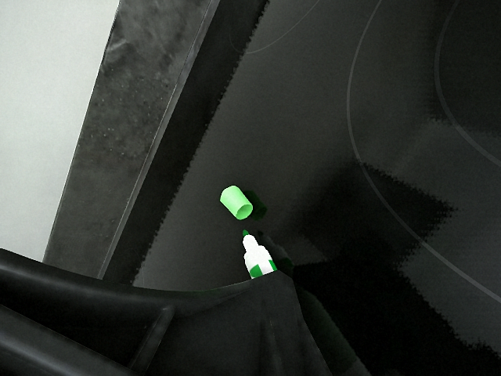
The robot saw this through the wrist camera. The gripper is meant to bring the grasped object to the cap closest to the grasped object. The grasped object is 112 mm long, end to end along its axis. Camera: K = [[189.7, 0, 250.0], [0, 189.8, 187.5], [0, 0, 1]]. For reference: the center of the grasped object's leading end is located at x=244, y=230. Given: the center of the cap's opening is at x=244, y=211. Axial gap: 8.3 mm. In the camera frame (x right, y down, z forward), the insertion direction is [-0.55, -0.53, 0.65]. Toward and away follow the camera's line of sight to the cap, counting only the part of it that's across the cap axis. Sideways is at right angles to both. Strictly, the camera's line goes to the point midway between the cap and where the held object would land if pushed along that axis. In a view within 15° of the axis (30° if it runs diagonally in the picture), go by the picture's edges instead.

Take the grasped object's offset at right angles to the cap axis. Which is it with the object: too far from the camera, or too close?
Too far from the camera, 6.7 mm.

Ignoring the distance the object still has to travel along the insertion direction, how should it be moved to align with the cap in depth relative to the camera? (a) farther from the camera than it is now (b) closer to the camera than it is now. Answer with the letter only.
b

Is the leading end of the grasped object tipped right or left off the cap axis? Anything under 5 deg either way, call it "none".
right
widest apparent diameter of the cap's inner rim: 19 px
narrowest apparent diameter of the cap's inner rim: 11 px
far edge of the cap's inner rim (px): x=247, y=216
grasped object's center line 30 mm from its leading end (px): x=261, y=266
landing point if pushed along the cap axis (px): x=238, y=223
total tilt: 11.4 deg
